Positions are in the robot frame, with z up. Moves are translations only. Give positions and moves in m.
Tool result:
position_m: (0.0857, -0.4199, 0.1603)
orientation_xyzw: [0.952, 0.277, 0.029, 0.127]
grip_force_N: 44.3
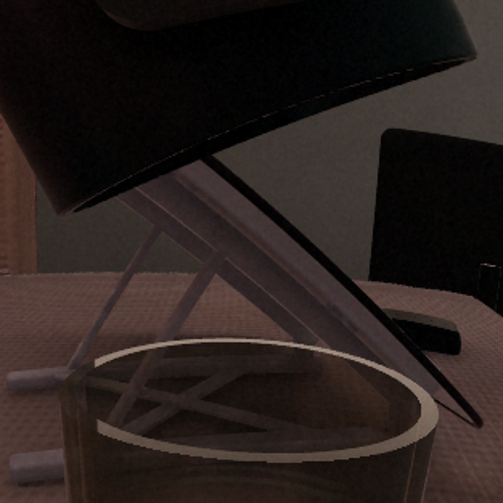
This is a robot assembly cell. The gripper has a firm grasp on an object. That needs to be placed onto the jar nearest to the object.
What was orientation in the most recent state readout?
[0.952, 0.277, 0.029, 0.127]
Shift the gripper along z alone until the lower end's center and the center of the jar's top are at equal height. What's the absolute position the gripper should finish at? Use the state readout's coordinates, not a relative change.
(0.0857, -0.4199, 0.1226)
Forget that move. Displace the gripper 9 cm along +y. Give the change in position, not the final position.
(0.0000, 0.0900, 0.0000)
